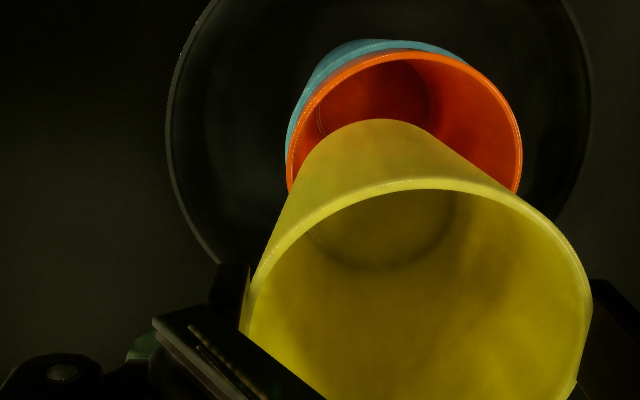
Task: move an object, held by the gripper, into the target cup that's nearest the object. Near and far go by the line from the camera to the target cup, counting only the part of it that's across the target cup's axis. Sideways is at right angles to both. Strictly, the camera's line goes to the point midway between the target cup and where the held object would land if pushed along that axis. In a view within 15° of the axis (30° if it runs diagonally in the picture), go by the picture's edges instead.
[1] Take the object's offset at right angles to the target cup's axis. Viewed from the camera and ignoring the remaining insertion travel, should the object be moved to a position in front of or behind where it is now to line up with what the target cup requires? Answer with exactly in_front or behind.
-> in_front
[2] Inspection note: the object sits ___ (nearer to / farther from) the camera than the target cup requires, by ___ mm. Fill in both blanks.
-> Farther from, 3.6 mm
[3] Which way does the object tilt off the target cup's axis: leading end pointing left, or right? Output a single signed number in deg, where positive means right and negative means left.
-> 2
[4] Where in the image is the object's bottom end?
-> (376, 197)
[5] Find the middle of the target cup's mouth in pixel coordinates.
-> (405, 171)
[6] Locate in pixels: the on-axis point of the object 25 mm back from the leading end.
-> (385, 230)
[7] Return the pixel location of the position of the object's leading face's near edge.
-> (341, 125)
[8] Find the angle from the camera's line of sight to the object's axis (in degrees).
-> 24
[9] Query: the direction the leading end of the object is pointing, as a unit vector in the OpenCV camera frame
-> [-0.03, -0.39, 0.92]
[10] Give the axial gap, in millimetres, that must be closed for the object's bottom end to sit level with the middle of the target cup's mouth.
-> 1.5 mm
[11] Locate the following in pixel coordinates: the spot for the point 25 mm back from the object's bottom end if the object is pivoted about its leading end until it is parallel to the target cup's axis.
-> (388, 228)
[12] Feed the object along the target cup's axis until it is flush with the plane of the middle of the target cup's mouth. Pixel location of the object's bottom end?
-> (376, 196)
